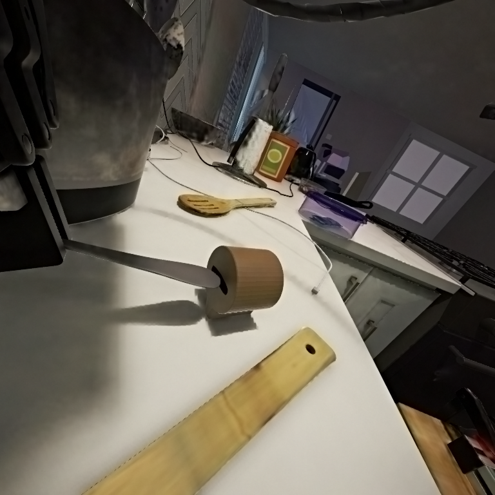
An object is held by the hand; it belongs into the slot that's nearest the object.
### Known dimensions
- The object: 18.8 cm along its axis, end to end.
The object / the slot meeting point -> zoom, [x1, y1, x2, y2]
[70, 180, 240, 350]
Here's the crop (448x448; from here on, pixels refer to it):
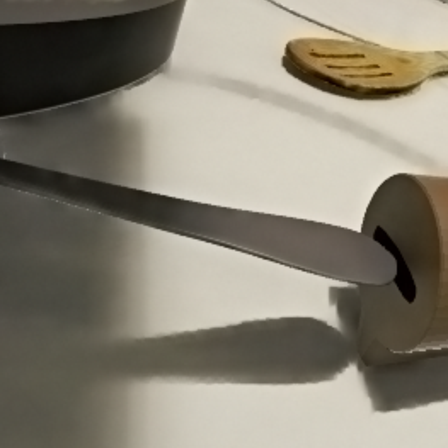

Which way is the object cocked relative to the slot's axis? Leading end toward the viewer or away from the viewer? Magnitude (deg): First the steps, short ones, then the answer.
If it were straight, the object would be seen about 62° from end-on
It's seen about 56° from end-on
Its tail end leans 62 - 56 = 6° toward the viewer, so its leading end points away from the viewer
Final answer: 6° away

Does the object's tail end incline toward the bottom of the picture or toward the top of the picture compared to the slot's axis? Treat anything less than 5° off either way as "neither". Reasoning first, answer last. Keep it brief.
Leading end at [393, 262]
50 mm back along its center line: [181, 218]
If it were straight, that would be at [167, 265]
The difference has a component of 45.6 px toward the top of the picture
At about 5.13 px/mm, that's 45.6 / 5.13 = 8.9 mm
Its tail end leans asin(8.9 / 50) = 10° that way, so its leading end points toward the bottom of the picture
Final answer: up
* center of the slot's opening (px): [393, 261]
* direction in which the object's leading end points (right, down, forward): [0.73, 0.26, 0.63]
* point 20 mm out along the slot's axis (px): [316, 262]
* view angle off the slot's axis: 62°

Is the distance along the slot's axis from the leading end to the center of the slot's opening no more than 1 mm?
yes
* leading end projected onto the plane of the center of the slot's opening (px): [394, 262]
